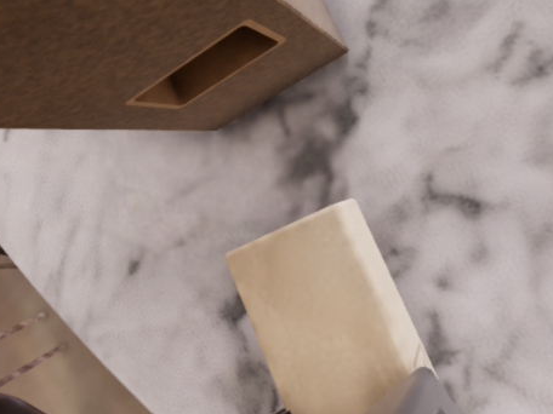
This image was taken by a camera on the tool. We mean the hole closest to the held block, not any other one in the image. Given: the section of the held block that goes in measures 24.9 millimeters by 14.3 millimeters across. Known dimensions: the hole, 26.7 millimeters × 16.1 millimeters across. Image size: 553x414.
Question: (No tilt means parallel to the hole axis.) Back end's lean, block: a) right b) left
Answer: b
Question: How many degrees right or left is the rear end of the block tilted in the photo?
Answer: 2° left.
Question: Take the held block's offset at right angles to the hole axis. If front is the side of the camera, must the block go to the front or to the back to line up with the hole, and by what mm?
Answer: To the front, 3.2 mm.
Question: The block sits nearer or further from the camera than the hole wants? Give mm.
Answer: Further, 3.2 mm.
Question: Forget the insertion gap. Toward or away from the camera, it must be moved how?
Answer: Toward the camera
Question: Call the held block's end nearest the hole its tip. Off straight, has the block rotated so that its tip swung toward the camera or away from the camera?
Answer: Away from the camera
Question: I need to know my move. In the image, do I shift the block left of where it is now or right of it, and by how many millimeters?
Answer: Left of it, 1.7 mm
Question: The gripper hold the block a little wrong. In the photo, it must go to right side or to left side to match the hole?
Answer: Left side
